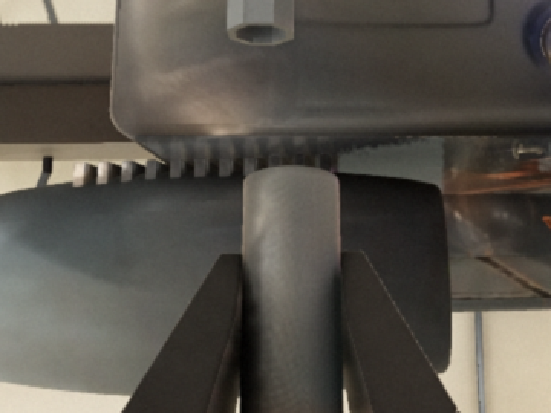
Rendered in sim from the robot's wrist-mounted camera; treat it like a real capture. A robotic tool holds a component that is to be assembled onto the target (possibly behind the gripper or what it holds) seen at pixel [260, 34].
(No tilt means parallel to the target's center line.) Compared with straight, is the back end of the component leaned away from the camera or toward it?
Toward the camera
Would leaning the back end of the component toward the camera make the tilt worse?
Yes
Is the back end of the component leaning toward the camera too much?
Yes
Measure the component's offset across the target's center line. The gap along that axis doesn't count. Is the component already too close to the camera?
No
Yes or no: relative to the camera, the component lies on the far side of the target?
Yes
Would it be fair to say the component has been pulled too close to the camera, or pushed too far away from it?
pushed
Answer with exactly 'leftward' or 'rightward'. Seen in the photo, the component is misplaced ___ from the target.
rightward
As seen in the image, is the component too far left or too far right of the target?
Too far right
